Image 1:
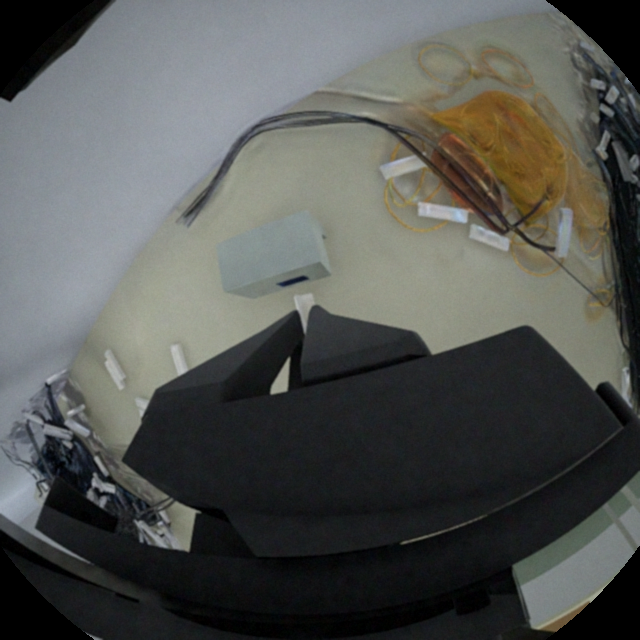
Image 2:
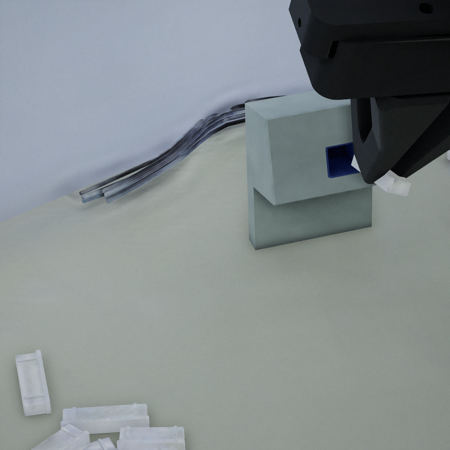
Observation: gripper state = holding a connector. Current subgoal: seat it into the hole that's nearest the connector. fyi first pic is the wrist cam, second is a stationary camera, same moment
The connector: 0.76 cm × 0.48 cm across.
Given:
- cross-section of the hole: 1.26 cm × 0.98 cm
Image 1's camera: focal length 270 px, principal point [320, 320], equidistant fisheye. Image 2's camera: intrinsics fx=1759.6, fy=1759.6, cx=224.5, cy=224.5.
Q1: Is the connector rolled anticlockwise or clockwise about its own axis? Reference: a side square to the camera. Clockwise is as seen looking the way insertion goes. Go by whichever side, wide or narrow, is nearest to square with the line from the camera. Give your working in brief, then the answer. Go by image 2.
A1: Across its leading end, its midline runs from [361, 167] to [365, 153]
Square to the camera, that would run from [358, 166] to [367, 154]
So it's rolled about 22° anticlockwise
=> anticlockwise
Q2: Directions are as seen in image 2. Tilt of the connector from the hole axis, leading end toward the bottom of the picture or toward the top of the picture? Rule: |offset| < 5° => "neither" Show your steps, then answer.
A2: Leading end at [363, 160]
30 mm back along its center line: [398, 186]
If it were straight, that would be at [398, 185]
The difference has a component of 0.6 px toward the bottom of the picture
At about 3.14 px/mm, that's 0.6 / 3.14 = 0.2 mm
Its tail end leans asin(0.2 / 30) = 0° that way
=> neither
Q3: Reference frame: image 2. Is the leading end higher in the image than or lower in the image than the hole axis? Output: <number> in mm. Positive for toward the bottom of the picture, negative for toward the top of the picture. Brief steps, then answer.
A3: Leading end at [363, 160], hole at [346, 159]
Gap along the axis ≈ 7.1 mm
Pushed straight in, it lands at [355, 155]
Its miss has a component of 3.5 px toward the top of the picture
Scale that way ≈ 2.97 px/mm
Offset = 3.5 / 2.97 = 1.2 mm
=> -1.2
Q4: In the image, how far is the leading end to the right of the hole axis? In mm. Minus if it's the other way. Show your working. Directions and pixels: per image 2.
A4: Leading end at [363, 160], hole at [346, 159]
Gap along the axis ≈ 7.1 mm
Pushed straight in, it lands at [355, 155]
Its miss has a component of 8.7 px to the right
Scale that way ≈ 2.9 px/mm
Offset = 8.7 / 2.9 = 3.0 mm
=> +3.0
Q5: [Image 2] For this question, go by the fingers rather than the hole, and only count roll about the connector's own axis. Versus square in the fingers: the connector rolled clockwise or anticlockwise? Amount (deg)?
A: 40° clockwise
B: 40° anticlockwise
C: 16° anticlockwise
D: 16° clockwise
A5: D
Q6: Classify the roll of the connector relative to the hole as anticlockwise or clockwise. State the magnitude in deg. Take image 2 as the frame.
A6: clockwise, 22°
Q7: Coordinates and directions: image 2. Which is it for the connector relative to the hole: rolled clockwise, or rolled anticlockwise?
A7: clockwise
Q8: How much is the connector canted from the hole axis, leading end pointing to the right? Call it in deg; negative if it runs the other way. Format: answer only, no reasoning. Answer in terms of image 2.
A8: 0
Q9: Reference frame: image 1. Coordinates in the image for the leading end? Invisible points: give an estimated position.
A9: [302, 294]
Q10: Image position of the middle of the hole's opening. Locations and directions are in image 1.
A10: [293, 281]
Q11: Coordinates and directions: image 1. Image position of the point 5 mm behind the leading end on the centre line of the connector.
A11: [305, 305]
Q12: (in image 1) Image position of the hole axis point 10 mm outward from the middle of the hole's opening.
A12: [298, 302]
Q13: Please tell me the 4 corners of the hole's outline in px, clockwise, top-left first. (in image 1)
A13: [276, 283], [303, 275], [308, 279], [284, 286]
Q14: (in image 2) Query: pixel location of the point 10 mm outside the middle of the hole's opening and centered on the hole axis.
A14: [357, 167]
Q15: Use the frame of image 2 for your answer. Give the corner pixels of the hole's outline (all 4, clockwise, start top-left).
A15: [327, 148], [363, 141], [365, 170], [329, 177]
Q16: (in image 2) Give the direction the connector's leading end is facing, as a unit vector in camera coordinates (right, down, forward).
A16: [-0.28, -0.30, 0.91]
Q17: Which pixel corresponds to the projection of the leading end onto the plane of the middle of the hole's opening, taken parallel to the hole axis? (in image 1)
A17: [299, 279]
